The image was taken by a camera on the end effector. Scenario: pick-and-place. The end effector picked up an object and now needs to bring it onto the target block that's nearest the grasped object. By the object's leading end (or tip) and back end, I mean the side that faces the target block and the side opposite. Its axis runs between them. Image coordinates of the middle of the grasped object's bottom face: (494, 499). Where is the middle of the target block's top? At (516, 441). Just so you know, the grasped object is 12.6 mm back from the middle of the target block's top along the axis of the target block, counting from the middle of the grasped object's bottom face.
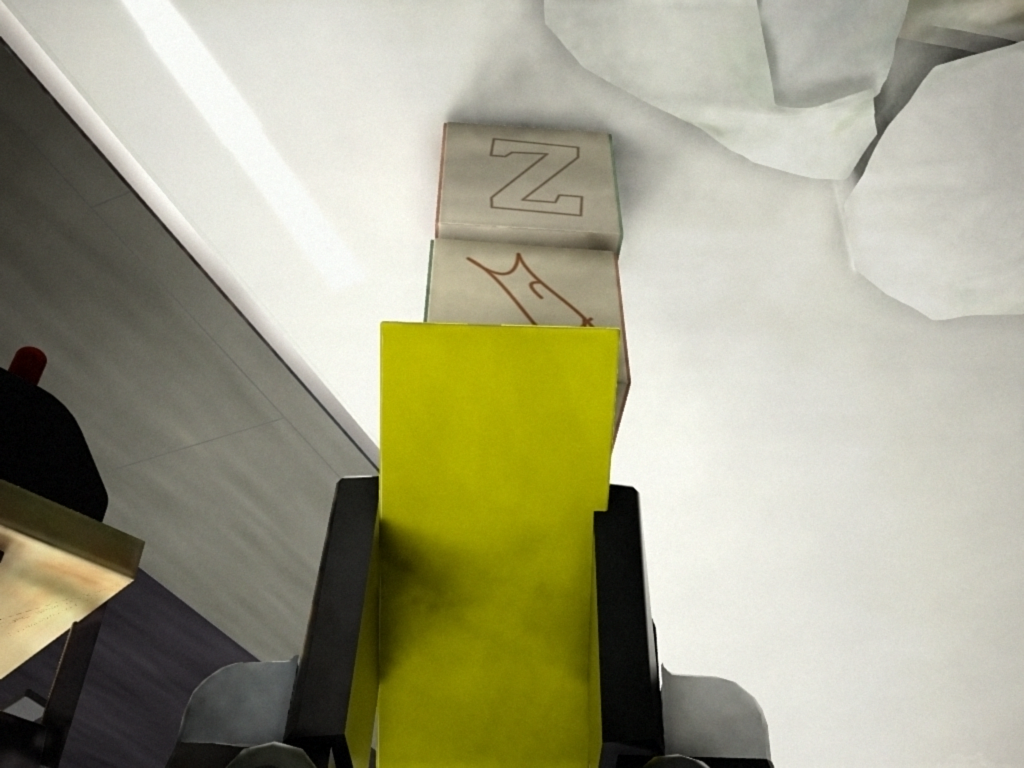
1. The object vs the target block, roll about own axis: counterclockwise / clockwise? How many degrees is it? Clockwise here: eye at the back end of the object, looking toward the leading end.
3 degrees counterclockwise
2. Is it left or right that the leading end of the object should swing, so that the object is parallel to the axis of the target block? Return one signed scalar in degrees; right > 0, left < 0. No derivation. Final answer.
-1
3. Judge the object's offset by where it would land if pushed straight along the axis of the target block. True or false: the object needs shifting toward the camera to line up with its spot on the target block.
False
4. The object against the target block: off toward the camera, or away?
toward the camera
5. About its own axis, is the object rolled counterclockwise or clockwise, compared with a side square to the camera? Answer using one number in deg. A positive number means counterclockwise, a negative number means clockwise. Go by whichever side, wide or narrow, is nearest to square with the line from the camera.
0
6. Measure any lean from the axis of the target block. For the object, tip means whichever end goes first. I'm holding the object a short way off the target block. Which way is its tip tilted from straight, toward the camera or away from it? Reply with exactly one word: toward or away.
away
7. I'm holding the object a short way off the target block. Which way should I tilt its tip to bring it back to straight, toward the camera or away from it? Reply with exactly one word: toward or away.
toward
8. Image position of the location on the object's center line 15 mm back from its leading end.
(491, 580)
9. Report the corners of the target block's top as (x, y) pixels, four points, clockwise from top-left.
(417, 368), (634, 381), (600, 504), (413, 494)
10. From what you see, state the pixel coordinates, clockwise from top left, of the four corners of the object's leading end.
(379, 318), (620, 327), (581, 638), (396, 632)
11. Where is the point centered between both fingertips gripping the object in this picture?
(493, 518)
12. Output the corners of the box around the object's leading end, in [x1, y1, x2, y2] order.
[379, 318, 620, 638]
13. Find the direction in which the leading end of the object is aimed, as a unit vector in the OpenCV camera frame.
[0.01, -0.61, 0.79]
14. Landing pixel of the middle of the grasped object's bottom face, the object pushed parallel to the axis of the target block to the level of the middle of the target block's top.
(495, 432)
